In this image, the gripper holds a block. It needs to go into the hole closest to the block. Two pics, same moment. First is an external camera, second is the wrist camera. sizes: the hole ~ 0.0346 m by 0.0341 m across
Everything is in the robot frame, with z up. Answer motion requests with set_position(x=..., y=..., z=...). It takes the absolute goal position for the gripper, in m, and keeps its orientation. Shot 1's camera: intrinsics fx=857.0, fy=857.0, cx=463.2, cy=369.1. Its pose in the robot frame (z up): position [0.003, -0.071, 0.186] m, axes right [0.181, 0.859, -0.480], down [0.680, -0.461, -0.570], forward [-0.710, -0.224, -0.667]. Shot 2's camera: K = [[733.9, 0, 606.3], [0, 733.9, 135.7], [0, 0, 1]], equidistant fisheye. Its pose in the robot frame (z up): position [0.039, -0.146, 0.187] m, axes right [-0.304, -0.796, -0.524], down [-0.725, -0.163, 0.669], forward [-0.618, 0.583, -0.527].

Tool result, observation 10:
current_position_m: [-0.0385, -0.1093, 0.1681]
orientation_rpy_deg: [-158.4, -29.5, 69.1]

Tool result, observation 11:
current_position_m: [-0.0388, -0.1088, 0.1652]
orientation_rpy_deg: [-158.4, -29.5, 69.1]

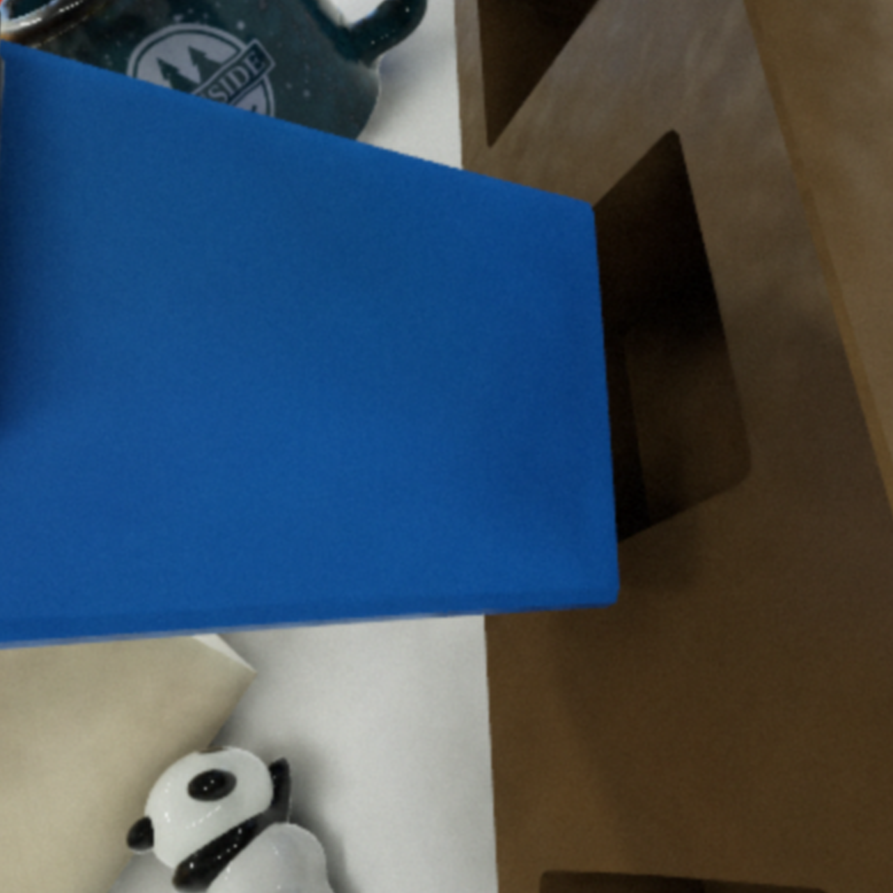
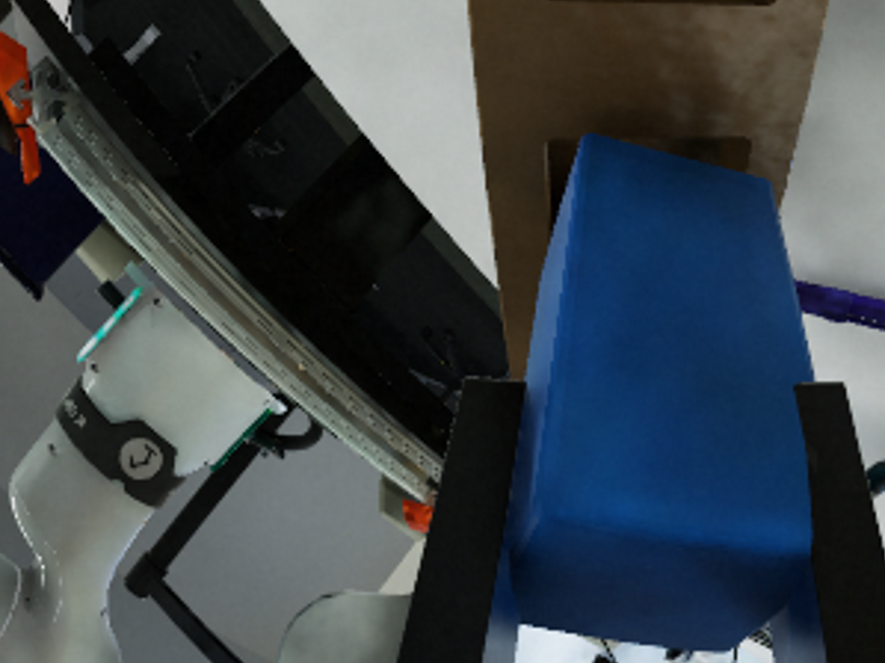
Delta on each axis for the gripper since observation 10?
[-0.0003, 0.0005, -0.0029]
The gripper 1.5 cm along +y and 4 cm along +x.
set_position(x=0.0012, y=-0.0938, z=0.1652)
